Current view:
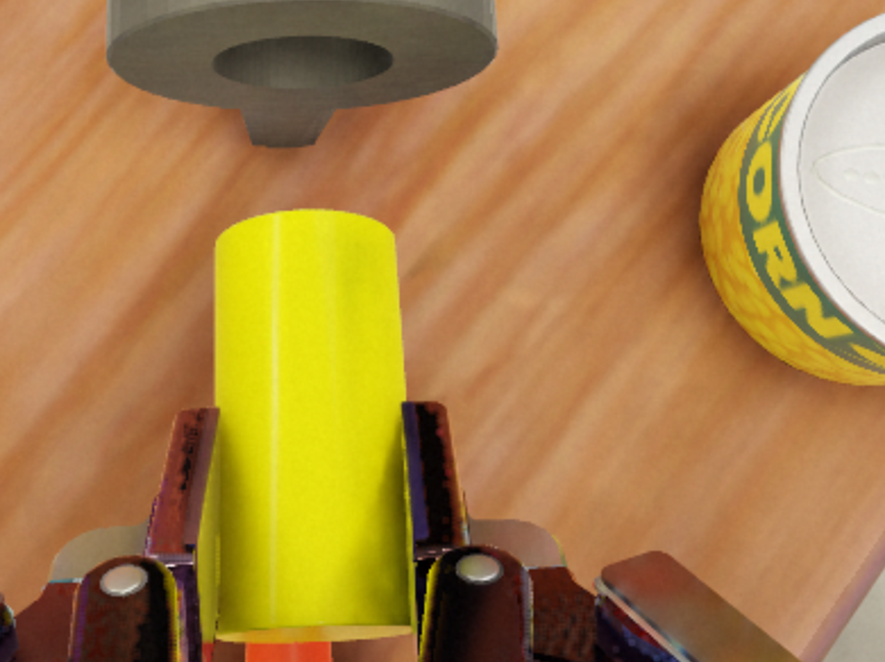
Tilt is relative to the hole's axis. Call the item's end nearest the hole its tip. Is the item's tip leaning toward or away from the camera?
It's leaning away from the camera.

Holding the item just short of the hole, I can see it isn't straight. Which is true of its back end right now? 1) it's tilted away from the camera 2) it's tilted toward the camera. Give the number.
2
